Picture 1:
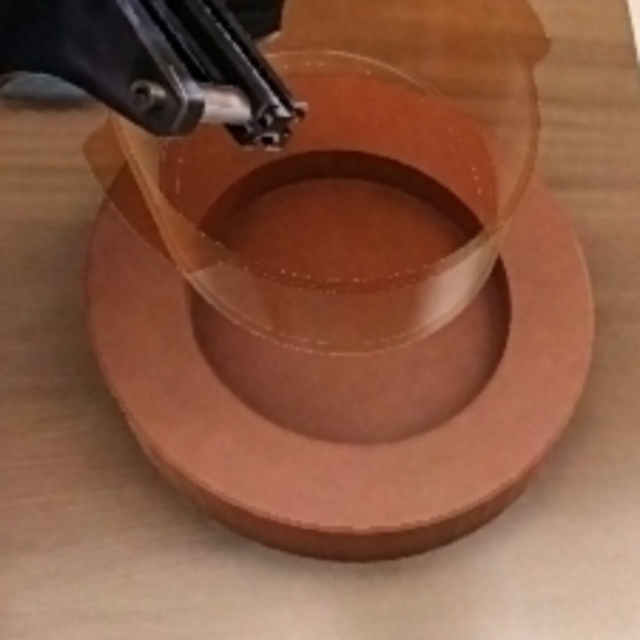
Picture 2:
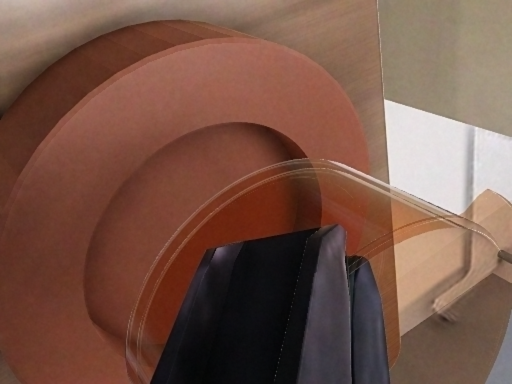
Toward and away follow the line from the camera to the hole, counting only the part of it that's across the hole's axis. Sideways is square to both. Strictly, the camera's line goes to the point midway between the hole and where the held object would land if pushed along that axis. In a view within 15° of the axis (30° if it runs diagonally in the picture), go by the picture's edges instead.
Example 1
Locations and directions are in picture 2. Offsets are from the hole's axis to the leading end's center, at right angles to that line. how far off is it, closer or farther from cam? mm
closer, 7.7 mm

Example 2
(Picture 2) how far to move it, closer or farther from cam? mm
farther, 7.7 mm

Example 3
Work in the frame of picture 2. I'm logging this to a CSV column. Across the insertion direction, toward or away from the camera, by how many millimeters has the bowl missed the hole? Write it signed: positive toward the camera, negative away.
7.7
